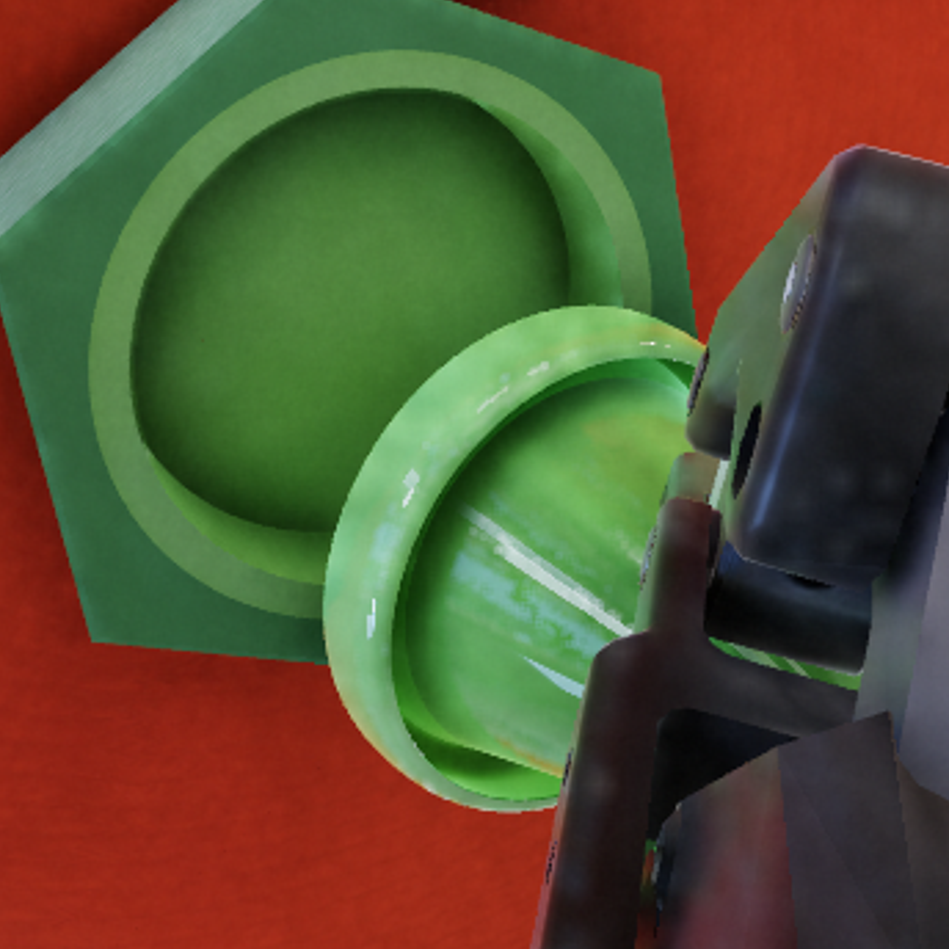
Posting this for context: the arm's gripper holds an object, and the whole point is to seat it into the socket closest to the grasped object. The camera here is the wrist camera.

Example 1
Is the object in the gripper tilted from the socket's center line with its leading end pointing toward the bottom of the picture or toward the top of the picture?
up
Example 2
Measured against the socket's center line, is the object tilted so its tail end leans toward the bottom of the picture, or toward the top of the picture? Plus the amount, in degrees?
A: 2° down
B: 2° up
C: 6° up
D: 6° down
A
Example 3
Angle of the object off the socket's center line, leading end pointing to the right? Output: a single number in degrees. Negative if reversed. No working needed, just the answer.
-9
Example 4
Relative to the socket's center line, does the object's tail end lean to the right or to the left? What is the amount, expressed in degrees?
9° right
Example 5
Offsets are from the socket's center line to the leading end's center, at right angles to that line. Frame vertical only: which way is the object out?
Toward the bottom
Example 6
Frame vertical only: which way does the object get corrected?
Toward the top
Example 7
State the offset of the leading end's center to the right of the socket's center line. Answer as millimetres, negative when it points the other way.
18.3
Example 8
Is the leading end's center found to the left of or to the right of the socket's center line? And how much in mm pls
18.3 mm right
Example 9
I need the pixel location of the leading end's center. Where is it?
(546, 540)
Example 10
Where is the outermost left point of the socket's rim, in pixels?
(127, 381)
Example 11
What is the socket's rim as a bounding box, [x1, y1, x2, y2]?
[130, 87, 620, 584]
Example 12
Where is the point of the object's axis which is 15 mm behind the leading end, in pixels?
(607, 587)
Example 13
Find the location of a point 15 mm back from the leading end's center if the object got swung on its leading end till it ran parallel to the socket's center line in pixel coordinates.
(592, 587)
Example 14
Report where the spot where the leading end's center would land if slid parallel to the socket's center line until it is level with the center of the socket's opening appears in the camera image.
(517, 511)
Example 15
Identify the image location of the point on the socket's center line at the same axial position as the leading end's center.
(419, 364)
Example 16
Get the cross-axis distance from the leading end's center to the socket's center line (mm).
34.4
